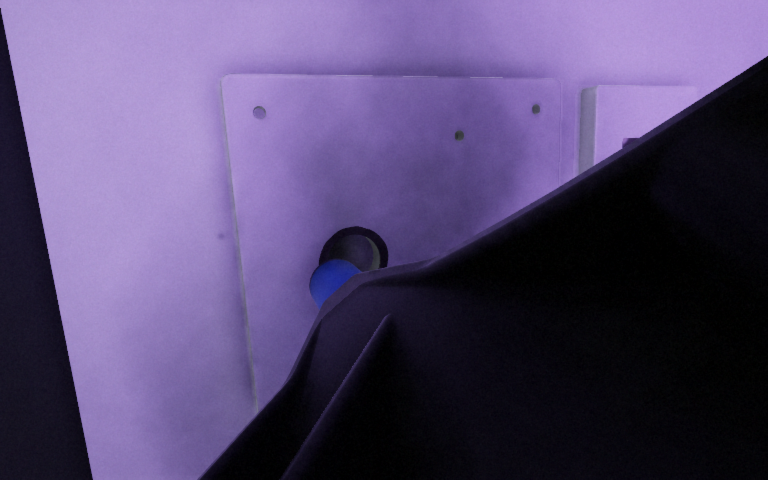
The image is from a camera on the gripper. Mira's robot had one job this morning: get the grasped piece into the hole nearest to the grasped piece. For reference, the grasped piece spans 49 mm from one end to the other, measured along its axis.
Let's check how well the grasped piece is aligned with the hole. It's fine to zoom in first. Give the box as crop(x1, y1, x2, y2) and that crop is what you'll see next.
crop(230, 210, 410, 390)
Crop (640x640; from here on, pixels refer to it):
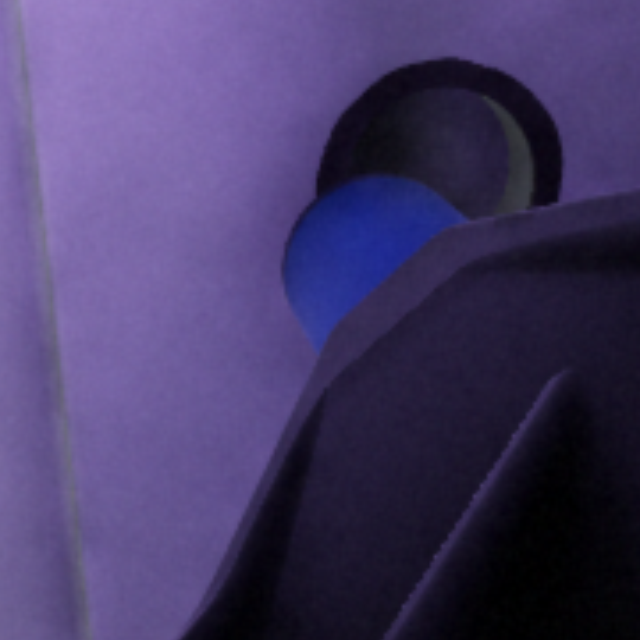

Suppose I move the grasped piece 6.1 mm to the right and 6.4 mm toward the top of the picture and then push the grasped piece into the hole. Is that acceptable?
Yes. It's already straight, so go ahead.
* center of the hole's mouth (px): x=442, y=184
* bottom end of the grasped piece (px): x=374, y=263

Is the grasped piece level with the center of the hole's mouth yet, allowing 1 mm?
yes
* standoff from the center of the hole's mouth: 0.2 mm
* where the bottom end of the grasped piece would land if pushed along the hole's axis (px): x=374, y=262
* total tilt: 0°
